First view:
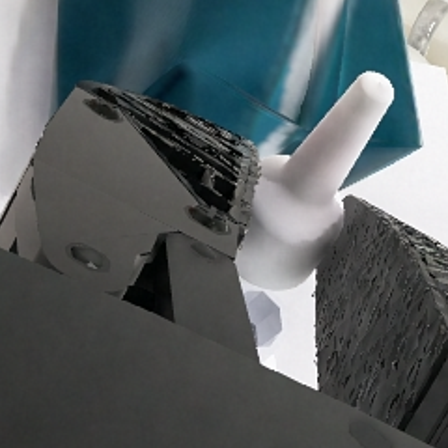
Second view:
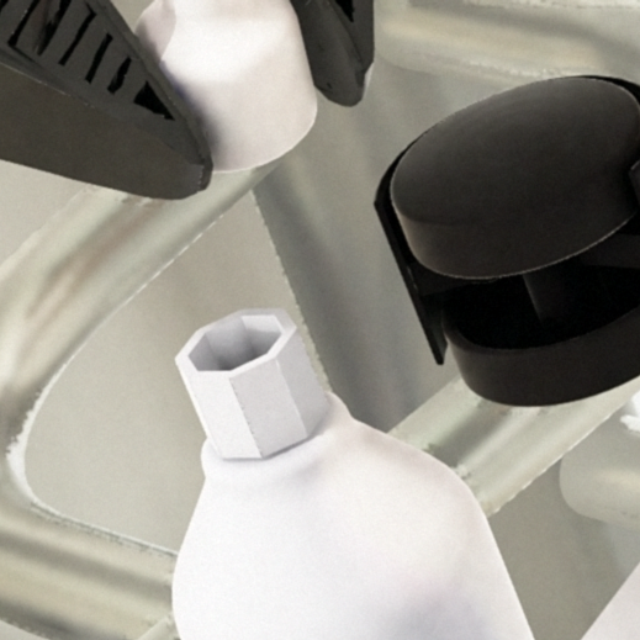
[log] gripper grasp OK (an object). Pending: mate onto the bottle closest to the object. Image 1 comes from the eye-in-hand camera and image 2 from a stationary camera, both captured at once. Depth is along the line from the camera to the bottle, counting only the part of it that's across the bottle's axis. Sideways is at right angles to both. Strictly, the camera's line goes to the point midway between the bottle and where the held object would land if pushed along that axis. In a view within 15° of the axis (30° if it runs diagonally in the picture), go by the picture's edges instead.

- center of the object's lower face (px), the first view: [261, 246]
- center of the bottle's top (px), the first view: [255, 318]
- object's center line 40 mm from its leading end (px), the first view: [372, 93]
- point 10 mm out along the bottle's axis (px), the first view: [278, 299]
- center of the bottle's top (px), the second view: [235, 343]
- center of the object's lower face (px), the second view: [234, 125]
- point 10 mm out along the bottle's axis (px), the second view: [205, 271]
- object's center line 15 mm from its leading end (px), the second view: [210, 17]
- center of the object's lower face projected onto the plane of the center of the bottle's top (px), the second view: [303, 296]
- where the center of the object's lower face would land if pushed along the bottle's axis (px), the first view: [210, 294]

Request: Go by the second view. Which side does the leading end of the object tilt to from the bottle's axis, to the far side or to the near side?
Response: far side

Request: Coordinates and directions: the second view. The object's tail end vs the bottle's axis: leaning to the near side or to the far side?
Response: near side

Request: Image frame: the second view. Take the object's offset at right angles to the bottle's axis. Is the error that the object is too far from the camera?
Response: Yes

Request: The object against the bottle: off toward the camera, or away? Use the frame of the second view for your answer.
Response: away

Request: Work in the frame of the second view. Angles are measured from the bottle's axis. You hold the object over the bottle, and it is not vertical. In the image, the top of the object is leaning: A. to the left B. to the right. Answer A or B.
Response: B

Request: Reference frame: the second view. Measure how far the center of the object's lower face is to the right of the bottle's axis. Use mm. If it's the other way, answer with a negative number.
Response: +9

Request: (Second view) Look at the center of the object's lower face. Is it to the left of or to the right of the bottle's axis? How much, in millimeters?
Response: right, 9 mm

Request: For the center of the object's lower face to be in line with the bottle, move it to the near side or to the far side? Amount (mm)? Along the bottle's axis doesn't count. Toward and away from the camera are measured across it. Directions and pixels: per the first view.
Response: far side, 5 mm

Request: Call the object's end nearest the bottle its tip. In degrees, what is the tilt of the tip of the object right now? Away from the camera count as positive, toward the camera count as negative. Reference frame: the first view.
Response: -9°

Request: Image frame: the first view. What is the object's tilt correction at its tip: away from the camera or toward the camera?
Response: The tip needs 9° away from the camera.
